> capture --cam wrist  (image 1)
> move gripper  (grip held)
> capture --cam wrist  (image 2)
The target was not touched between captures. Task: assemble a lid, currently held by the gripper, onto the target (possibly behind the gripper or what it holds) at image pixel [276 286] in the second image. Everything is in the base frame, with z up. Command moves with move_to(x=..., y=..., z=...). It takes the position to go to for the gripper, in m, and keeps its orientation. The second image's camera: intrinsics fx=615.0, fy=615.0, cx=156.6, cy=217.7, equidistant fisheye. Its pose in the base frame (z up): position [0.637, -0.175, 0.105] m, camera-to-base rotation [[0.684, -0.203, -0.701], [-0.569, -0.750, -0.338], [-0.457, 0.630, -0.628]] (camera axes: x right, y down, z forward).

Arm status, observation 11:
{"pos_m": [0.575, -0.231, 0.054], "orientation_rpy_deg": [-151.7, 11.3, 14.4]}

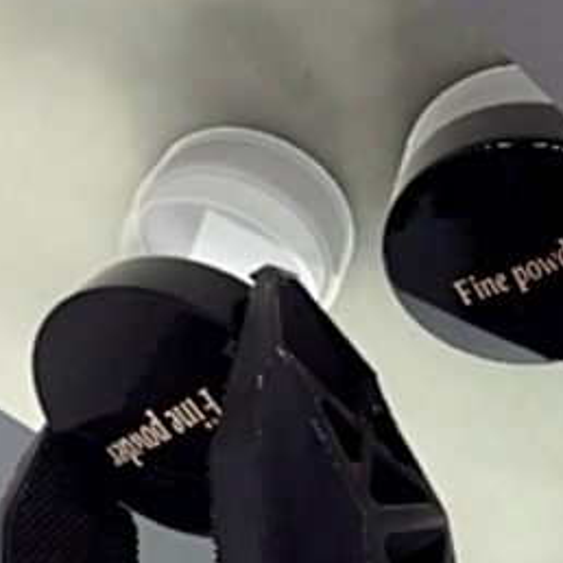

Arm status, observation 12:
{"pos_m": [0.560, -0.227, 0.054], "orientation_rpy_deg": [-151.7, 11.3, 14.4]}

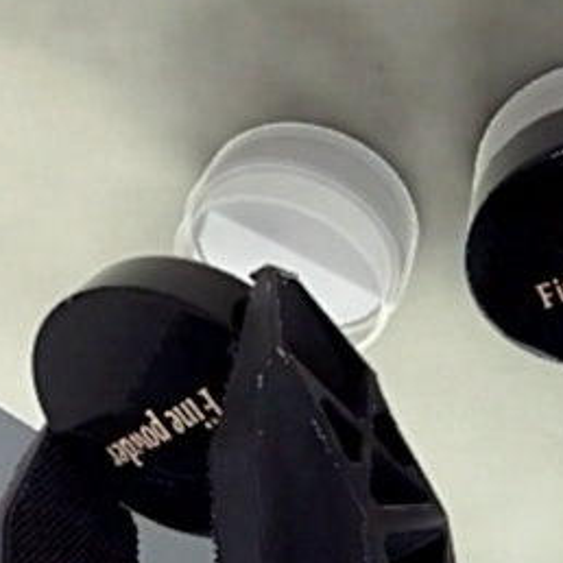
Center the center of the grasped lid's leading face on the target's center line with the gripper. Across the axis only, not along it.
move_to(x=0.560, y=-0.234, z=0.054)
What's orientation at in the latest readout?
[-151.7, 11.3, 14.4]
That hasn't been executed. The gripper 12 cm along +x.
move_to(x=0.680, y=-0.227, z=0.054)
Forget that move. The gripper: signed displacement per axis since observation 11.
[-0.015, 0.004, 0.000]
